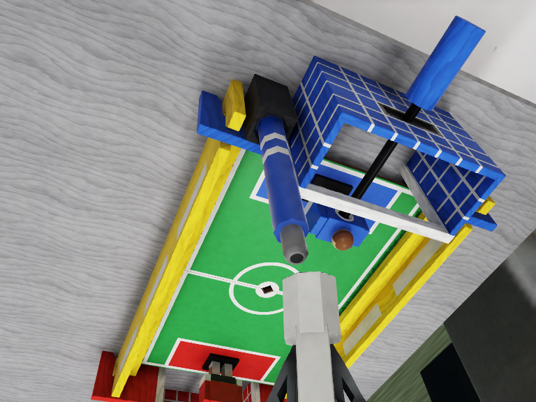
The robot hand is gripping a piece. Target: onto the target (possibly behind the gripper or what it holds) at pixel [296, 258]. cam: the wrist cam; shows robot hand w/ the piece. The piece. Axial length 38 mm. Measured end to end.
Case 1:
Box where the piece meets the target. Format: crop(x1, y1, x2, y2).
crop(210, 192, 420, 402)
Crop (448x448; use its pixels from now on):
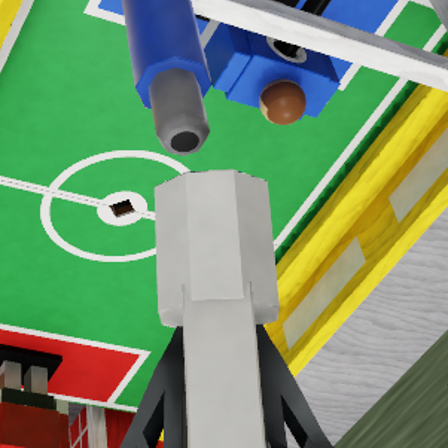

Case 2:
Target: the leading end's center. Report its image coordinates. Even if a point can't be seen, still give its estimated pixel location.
[211, 191]

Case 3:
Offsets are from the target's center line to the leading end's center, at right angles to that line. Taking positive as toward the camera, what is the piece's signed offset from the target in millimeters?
+1.5 mm

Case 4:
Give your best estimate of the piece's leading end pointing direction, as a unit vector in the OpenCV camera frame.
[-0.01, -0.85, 0.52]

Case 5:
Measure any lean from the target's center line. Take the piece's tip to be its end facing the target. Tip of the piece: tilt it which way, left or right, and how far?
8.0° to the left

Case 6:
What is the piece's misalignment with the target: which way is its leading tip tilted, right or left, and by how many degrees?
Right, 8.0 degrees

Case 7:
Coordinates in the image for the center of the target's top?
[184, 141]

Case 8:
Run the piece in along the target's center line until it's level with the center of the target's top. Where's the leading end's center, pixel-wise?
[198, 132]

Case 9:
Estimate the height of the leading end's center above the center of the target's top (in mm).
12.3 mm

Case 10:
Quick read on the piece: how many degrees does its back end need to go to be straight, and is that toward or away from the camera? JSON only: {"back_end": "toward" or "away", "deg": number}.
{"back_end": "toward", "deg": 20.3}

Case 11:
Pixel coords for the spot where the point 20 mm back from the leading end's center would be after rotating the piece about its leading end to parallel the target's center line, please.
[236, 306]

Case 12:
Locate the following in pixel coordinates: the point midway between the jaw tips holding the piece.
[219, 330]

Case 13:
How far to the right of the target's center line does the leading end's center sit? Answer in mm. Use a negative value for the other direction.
2.4

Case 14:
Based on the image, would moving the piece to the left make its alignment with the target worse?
No
